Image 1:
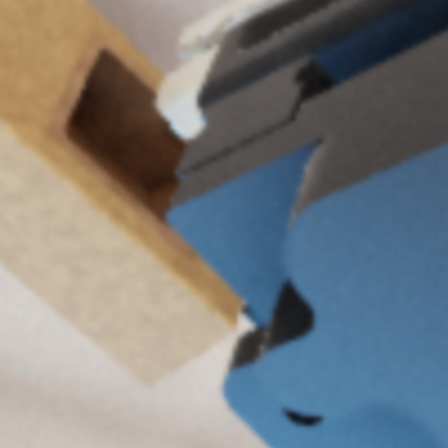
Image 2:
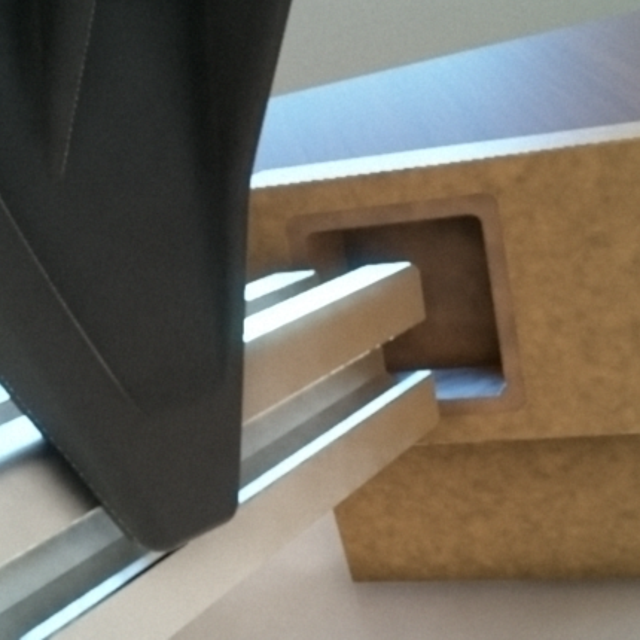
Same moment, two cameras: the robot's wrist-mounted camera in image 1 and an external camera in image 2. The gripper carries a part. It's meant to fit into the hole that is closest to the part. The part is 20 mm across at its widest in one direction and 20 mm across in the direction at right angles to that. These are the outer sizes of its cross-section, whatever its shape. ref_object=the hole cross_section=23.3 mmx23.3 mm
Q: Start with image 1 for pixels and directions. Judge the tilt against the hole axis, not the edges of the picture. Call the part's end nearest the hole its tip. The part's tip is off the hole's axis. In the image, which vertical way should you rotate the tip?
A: Down
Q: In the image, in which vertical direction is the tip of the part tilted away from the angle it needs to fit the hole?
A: Up
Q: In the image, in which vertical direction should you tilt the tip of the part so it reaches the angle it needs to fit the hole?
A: Down
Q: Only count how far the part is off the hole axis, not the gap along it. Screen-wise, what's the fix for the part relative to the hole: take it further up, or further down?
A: Take it further up on the screen.
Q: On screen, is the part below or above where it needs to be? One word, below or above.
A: below
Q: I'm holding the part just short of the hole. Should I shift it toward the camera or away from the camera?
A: I should shift it toward the camera.
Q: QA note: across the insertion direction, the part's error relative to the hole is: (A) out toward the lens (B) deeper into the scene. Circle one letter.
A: B
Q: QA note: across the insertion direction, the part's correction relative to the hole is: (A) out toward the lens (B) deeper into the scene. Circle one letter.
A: A
